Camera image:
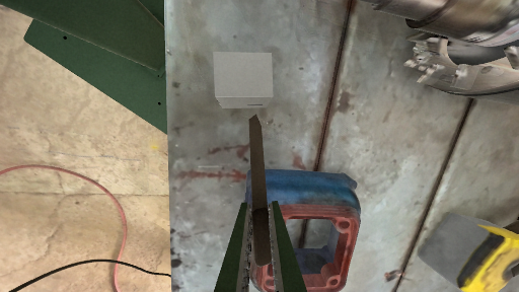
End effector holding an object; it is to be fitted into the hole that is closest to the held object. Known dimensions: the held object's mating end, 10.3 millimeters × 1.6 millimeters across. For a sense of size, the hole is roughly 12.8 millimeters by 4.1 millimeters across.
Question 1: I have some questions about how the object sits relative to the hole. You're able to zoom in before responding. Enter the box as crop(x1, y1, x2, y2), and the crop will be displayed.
crop(190, 50, 300, 160)
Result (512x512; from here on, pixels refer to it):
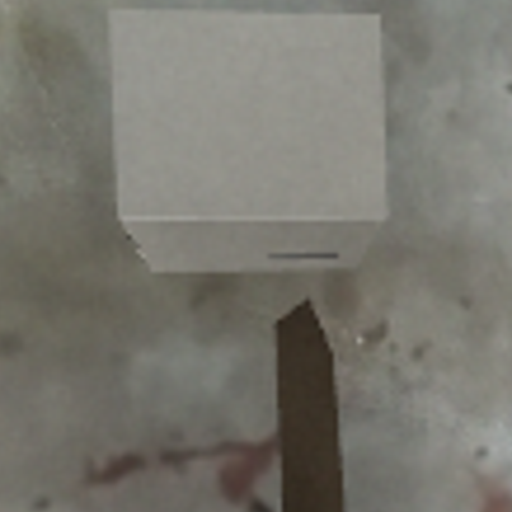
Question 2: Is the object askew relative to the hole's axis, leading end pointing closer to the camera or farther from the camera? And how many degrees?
1° closer
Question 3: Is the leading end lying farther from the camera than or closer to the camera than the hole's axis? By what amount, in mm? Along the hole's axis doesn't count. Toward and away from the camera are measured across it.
Can't tell exactly from this view: probably between 7 mm closer and 7 mm farther. I'd look again from closer, or from another side.
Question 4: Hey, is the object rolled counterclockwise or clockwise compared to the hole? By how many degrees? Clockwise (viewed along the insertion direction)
Unclear from this view: probably between 40° clockwise and 3° clockwise. I'd look again from closer, or from another side.
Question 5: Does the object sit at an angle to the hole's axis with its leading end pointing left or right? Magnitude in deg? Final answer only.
1° left
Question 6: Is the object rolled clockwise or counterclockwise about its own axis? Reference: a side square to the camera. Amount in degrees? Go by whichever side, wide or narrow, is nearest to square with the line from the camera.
Hard to tell from this view: somewhere between 32° clockwise and 5° counterclockwise. I'd look again from closer, or from another side.
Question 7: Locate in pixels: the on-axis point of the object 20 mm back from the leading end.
(309, 413)
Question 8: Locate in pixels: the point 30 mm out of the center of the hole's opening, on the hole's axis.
(310, 424)
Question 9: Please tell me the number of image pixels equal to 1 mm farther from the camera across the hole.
1.4
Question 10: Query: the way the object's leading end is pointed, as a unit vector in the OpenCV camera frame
[-0.06, -1.00, -0.02]
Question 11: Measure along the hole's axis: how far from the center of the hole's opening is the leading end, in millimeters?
8 mm
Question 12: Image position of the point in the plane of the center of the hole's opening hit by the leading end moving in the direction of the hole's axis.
(301, 250)
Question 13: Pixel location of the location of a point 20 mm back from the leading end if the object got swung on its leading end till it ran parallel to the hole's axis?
(307, 413)
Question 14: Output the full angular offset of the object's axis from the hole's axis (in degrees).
1
